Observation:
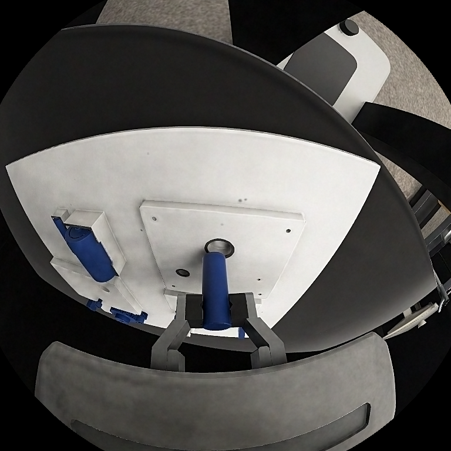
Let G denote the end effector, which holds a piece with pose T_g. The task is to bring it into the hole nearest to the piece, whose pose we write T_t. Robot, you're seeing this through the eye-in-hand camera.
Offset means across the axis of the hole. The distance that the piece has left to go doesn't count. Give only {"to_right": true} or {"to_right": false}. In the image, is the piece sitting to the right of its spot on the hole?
{"to_right": false}

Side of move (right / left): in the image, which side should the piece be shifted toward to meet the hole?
Right

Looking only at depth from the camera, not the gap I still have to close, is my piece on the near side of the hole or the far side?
It's on the far side.

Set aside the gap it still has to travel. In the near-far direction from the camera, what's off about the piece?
It's too far from the camera.

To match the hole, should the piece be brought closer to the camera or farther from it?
Closer

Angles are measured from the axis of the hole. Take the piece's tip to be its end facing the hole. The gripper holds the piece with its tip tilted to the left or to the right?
The tip is tilted to the left.

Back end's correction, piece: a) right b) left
b
